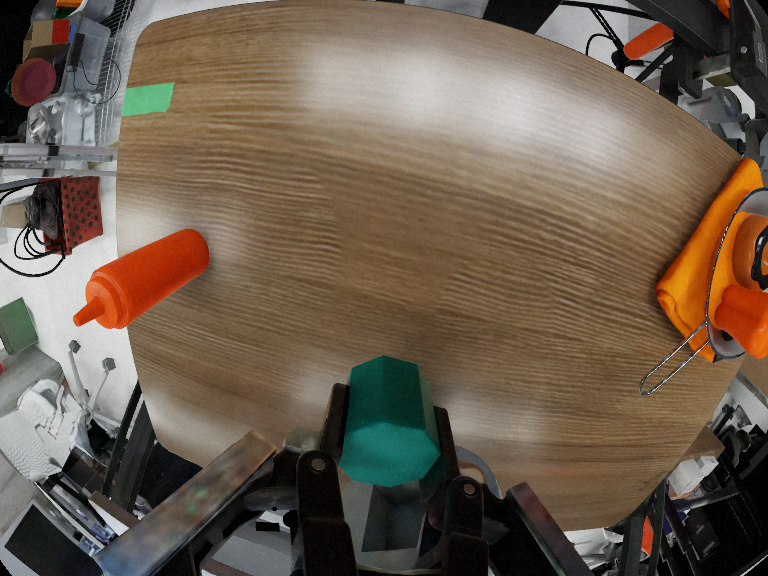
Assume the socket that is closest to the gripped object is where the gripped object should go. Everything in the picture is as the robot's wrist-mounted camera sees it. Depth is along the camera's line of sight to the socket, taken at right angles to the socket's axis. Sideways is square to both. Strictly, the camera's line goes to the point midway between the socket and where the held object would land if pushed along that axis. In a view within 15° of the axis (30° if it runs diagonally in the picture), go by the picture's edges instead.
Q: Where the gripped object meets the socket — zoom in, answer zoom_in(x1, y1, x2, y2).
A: zoom_in(300, 336, 540, 576)
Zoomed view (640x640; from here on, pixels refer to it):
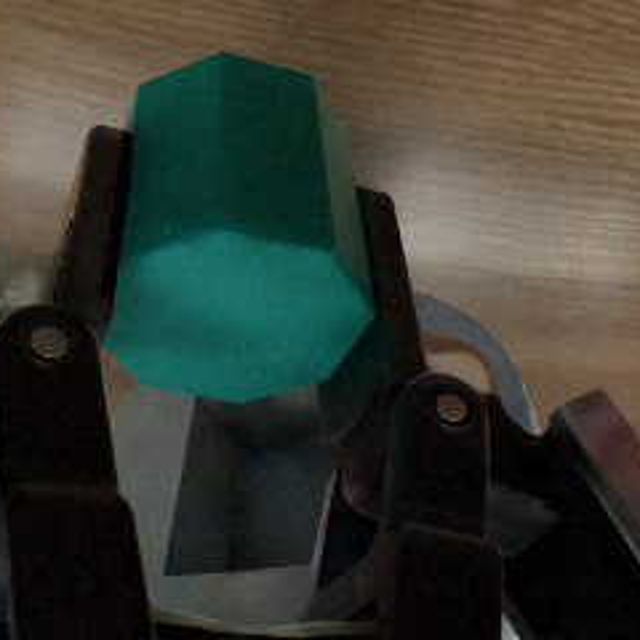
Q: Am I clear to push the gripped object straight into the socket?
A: Not yet. Swing the gripped object's tail end 3 deg right and 3 deg to the far side, pivoting on its leading end. Roll it 5 deg clockwise, as seen from its tail end. Shift the gripped object 17.7 mm left and 6.0 mm to the near side. Then push it straight in.
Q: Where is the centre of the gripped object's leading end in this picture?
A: [281, 295]
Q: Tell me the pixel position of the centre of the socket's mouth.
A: [280, 466]
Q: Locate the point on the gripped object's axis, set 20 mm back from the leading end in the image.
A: [227, 222]
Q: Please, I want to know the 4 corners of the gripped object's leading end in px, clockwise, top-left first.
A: [231, 228], [322, 196], [344, 376], [231, 407]
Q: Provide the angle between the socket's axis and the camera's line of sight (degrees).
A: 39
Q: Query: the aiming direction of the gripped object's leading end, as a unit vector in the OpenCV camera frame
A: [0.45, 0.83, 0.33]
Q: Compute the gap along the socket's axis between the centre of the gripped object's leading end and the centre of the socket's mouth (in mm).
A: 30.9
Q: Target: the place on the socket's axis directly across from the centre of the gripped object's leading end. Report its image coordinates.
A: [204, 373]
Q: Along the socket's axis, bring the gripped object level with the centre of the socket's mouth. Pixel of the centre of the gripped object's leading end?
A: [345, 394]
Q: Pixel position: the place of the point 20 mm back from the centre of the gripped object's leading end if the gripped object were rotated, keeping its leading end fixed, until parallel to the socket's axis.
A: [230, 214]
